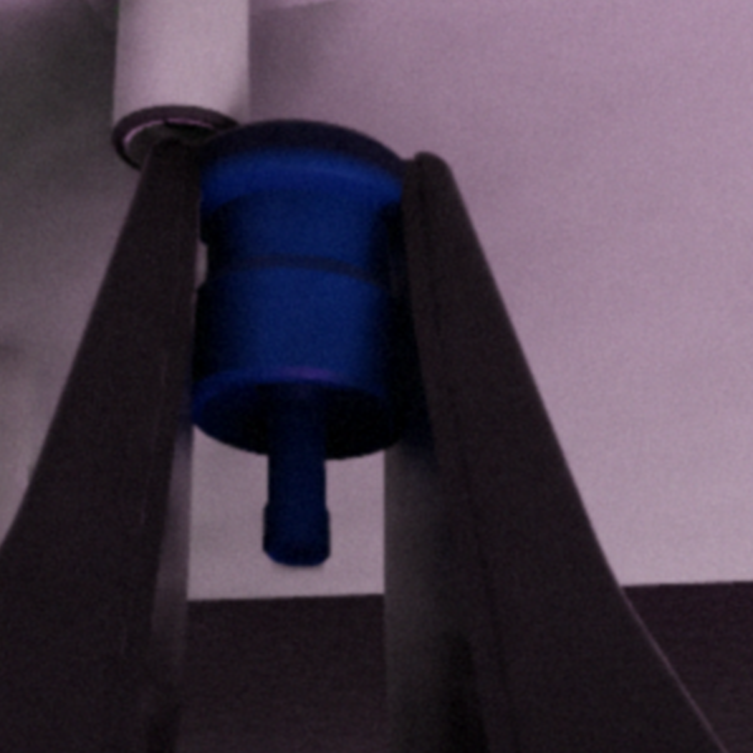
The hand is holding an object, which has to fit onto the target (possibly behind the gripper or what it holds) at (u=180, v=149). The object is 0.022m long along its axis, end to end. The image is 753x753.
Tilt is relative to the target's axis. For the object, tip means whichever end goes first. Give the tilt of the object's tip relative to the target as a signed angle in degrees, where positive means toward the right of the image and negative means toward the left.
+1.6°

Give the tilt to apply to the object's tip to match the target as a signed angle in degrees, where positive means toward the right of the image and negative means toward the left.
-1.6°

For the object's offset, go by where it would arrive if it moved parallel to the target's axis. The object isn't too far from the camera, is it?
Yes, it is.

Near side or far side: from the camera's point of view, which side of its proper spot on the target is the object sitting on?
Far side

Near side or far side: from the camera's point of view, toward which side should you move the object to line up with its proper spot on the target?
Near side

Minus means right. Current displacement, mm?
-7.0 mm

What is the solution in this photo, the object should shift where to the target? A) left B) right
A

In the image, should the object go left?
Yes
